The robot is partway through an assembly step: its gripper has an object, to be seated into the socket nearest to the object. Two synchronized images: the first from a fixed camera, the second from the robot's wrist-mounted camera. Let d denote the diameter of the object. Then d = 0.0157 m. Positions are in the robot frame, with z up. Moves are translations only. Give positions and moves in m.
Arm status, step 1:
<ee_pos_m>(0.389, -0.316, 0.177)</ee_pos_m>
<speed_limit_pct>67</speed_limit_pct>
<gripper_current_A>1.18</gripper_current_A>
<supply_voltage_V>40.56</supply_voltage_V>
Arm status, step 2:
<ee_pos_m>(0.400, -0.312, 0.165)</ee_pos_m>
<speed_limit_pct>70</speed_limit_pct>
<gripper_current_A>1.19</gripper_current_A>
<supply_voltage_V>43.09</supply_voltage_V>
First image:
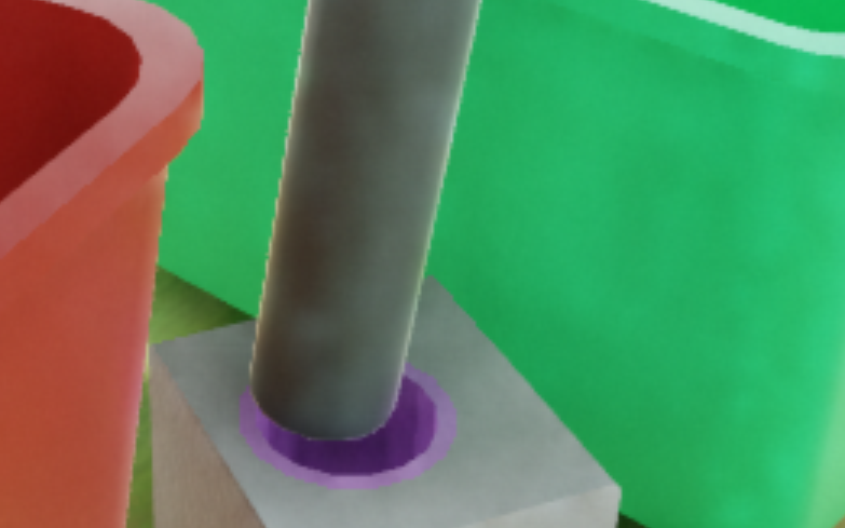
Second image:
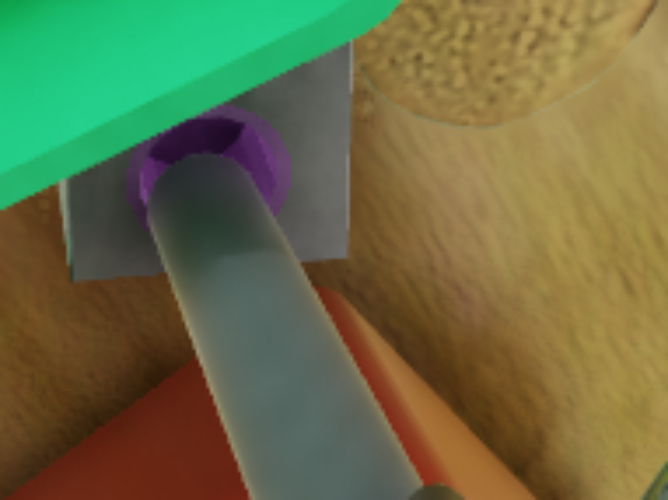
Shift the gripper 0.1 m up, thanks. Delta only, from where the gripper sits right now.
(0.000, 0.000, 0.100)

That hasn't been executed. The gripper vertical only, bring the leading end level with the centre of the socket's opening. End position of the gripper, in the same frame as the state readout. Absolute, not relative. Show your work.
Now at (0.400, -0.312, 0.165)
Move by (0.000, 0.000, -0.002)
x: 0.400 + 0.000 = 0.400
y: -0.312 + 0.000 = -0.312
z: 0.165 - 0.002 = 0.163
Final answer: (0.400, -0.312, 0.163)

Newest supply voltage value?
43.09 V

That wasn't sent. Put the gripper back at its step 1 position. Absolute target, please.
(0.389, -0.316, 0.177)
